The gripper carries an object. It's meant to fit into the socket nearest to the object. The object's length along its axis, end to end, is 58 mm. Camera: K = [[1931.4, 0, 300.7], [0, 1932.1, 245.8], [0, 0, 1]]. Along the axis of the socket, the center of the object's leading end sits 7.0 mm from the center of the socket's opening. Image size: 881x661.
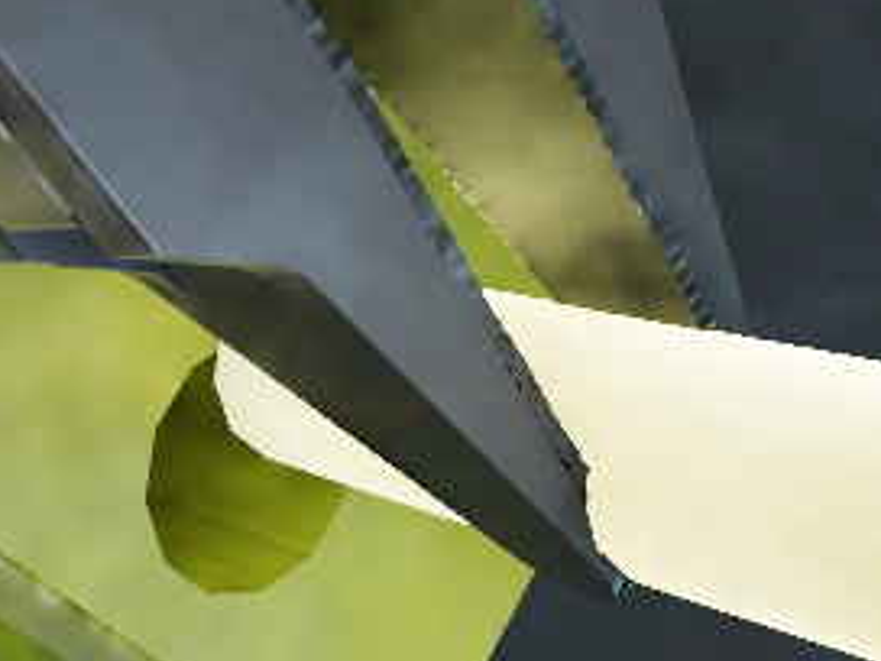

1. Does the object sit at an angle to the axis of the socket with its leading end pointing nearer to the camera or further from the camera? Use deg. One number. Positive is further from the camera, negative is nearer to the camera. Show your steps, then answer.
If it were straight, the object would be seen about 43° from end-on
It's seen about 37° from end-on
Its rear end leans 43 - 37 = 6° nearer to the camera, so its leading end points further from the camera
Answer: 6
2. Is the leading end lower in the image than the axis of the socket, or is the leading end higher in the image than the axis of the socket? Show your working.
Leading end at (300, 358), socket at (254, 464)
Gap along the axis ≈ 7.0 mm
Pushed straight in, it lands at (234, 340)
Its miss has a component of 112.2 px toward the top of the picture
Scale that way ≈ 14.17 px/mm
Offset = 112.2 / 14.17 = 7.9 mm
Answer: higher
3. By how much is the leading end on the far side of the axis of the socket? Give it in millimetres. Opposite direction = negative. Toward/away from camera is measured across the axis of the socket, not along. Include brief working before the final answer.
Leading end at (300, 358), socket at (254, 464)
Gap along the axis ≈ 7.0 mm
Pushed straight in, it lands at (234, 340)
Its miss has a component of 56.1 px nearer to the camera
Scale that way ≈ 10.54 px/mm
Offset = 56.1 / 10.54 = 5.3 mm
Answer: -5.3
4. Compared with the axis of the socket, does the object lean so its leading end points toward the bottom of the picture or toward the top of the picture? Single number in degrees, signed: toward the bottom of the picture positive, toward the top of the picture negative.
0
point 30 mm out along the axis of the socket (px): (573, 575)
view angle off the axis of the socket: 43°
